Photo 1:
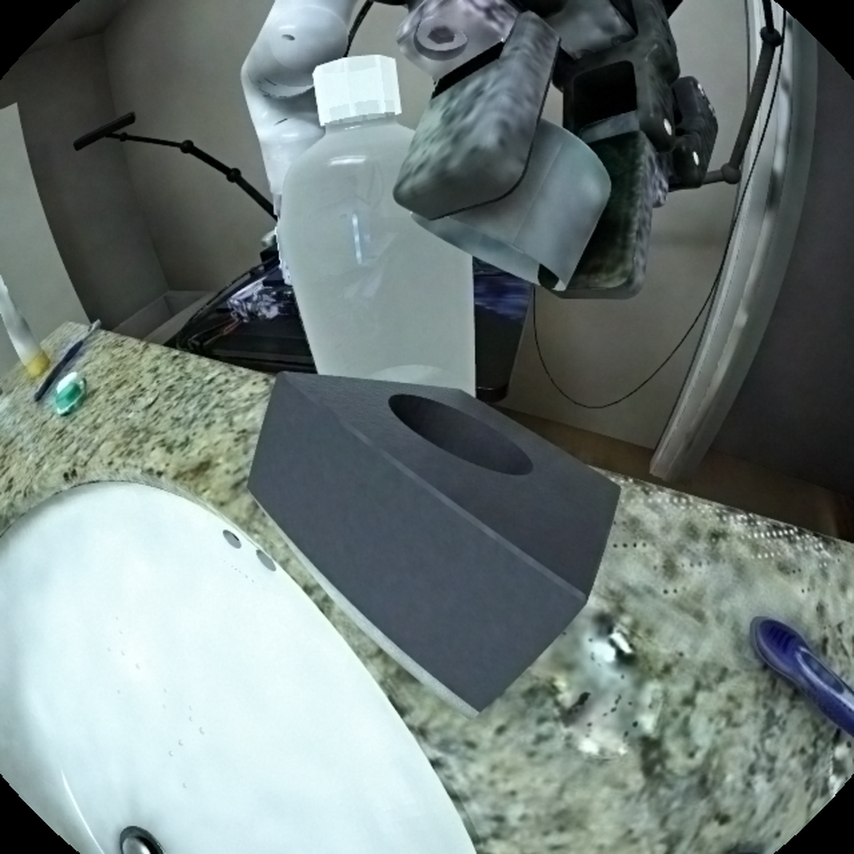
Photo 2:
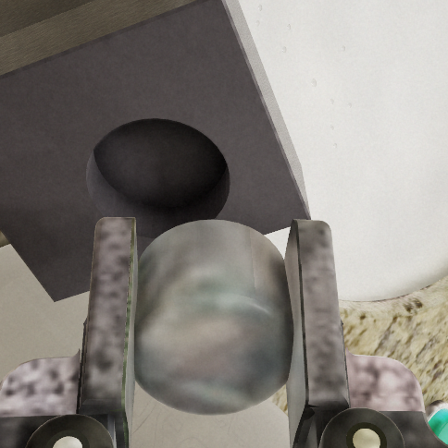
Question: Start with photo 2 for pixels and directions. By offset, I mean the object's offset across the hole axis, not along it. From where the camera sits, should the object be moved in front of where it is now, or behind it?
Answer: in front
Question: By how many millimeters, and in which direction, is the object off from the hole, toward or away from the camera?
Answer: 1.2 mm away from the camera
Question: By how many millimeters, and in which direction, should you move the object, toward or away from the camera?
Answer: 1.2 mm toward the camera
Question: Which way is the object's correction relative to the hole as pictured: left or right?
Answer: Left
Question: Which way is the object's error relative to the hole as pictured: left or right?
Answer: Right
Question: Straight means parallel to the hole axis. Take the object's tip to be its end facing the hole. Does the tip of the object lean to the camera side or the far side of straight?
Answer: It leans to the far side, by 3°.
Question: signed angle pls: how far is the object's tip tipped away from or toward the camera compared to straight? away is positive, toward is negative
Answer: +3°
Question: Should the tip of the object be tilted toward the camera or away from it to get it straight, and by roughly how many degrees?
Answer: Toward the camera, 3°
